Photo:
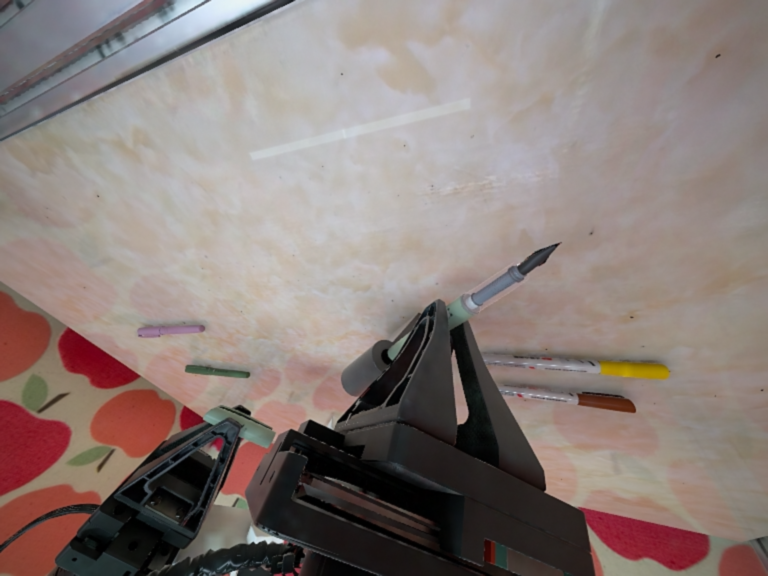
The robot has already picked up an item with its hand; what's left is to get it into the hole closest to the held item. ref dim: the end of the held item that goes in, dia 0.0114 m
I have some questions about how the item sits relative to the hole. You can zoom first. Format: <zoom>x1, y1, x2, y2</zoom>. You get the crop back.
<zoom>330, 310, 430, 410</zoom>
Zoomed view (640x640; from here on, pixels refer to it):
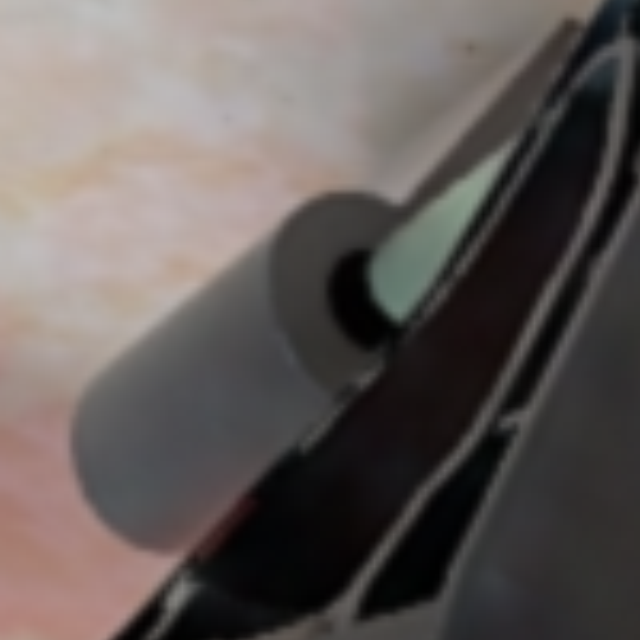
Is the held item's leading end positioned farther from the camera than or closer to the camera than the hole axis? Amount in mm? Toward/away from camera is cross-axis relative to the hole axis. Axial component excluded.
farther, 3.4 mm
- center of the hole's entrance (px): (374, 301)
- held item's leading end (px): (402, 284)
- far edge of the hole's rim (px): (408, 277)
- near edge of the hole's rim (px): (338, 326)
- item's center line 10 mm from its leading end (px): (445, 255)
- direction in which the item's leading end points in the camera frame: [-0.44, 0.50, 0.74]
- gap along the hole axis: 1.7 mm
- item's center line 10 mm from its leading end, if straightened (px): (452, 249)
